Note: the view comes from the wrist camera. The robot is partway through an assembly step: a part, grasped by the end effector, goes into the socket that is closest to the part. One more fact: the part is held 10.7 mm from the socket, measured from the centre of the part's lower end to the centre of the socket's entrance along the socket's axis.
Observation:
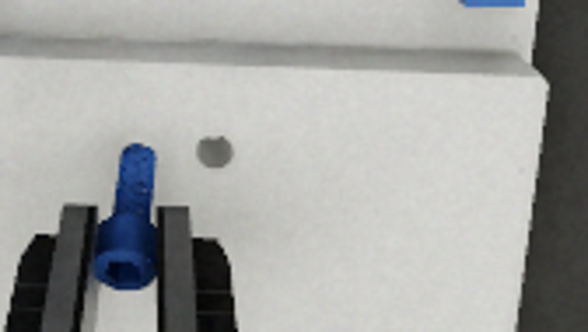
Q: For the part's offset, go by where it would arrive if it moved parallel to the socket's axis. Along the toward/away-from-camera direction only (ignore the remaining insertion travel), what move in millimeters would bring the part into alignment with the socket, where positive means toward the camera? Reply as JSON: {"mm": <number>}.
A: {"mm": -5.1}
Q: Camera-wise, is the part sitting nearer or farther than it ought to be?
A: nearer
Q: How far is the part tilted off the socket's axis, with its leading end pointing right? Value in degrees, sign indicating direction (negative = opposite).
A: 2
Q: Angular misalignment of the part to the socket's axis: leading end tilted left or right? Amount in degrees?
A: 2 degrees right
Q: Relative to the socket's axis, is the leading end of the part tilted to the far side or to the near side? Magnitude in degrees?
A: 17 degrees to the near side
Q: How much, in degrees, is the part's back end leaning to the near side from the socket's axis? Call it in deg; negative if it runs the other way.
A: -17
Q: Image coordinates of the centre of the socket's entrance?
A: (214, 152)
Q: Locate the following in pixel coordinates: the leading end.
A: (138, 154)
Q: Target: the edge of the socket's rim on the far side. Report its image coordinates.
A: (214, 168)
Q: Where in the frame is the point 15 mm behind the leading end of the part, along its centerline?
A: (132, 211)
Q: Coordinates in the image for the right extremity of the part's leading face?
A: (157, 155)
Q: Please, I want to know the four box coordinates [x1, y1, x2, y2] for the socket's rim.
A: [196, 135, 233, 168]
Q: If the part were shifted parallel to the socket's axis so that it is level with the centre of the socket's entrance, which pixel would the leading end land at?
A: (141, 130)
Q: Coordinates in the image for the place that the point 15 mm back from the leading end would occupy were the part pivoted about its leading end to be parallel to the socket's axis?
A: (134, 194)
